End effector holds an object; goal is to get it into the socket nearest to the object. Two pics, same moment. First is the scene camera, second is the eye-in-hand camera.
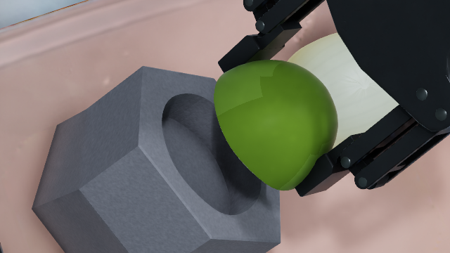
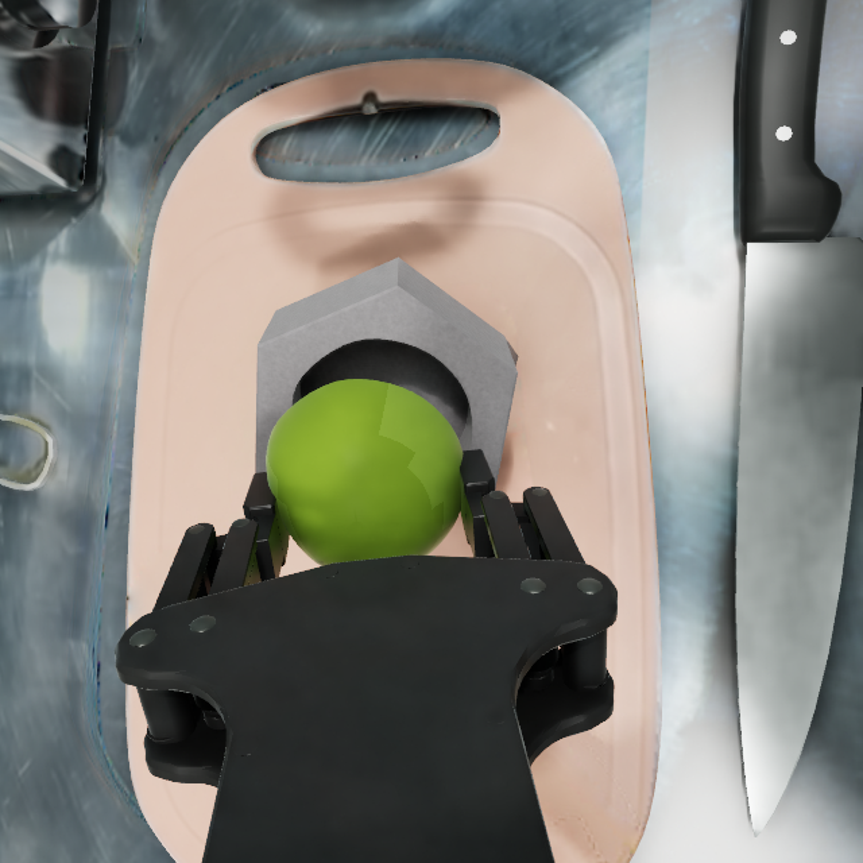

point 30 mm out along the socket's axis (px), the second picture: (379, 477)
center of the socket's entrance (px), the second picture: (382, 427)
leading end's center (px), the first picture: (264, 130)
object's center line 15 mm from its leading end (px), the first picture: (292, 110)
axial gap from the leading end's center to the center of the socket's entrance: 24.3 mm
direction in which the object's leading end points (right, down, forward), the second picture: [-0.03, -0.43, 0.90]
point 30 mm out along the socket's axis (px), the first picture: (268, 114)
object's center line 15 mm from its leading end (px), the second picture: (364, 501)
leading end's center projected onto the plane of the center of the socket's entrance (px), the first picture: (219, 161)
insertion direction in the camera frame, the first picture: [-0.70, 0.50, 0.50]
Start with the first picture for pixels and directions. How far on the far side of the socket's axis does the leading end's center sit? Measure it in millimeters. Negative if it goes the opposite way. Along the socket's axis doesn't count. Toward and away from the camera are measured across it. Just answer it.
+0.7
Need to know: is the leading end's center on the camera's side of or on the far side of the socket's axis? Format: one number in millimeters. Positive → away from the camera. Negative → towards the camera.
+0.7
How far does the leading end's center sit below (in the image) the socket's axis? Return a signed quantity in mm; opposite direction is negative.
+3.9
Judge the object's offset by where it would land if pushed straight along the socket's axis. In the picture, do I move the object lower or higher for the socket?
Move it higher in the picture.
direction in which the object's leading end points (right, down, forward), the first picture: [-0.69, 0.50, 0.52]
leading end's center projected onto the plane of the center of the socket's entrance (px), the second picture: (371, 432)
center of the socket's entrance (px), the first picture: (213, 153)
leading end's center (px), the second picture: (367, 472)
